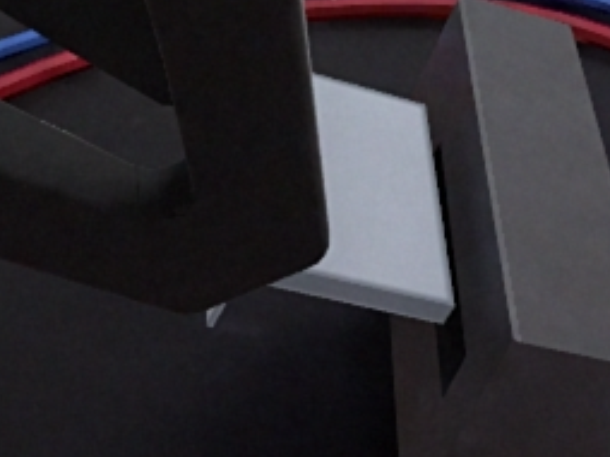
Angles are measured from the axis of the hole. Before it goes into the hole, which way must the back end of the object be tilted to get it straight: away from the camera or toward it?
The back end must be tilted 5° away from the camera.
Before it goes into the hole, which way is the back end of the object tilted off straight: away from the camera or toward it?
The back end is tilted 5° toward the camera.
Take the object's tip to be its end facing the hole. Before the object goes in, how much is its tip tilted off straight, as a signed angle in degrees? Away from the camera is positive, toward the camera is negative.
+5°
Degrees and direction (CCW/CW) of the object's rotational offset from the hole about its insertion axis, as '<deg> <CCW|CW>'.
3 CW
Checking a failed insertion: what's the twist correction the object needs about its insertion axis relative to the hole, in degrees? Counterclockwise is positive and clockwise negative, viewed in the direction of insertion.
3°
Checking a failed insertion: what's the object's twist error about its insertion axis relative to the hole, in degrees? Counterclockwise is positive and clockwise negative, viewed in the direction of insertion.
-3°
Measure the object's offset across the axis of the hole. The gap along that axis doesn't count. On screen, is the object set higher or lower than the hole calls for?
higher
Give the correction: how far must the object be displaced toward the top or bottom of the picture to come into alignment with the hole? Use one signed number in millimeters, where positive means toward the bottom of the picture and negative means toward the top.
+5 mm
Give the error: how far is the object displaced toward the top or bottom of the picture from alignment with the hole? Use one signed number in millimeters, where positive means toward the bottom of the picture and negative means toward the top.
-5 mm
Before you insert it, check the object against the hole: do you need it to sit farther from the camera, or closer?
Farther
